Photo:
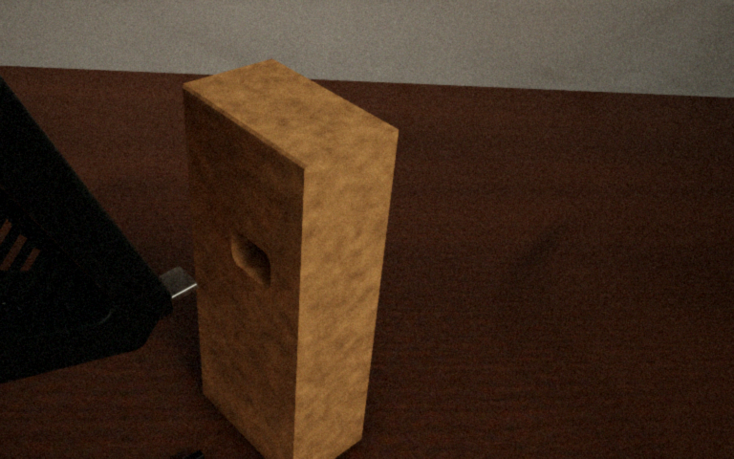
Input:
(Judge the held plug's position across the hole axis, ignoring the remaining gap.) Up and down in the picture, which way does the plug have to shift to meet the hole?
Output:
Down
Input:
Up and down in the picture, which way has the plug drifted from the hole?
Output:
Up
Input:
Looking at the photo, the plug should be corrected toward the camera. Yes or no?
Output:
No
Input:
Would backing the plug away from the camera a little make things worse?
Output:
No
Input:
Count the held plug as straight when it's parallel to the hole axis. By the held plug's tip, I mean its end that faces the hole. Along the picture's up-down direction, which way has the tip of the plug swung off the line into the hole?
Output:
Upward
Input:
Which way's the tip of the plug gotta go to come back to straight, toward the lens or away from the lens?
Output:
Away
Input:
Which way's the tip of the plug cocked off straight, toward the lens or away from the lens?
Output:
Toward
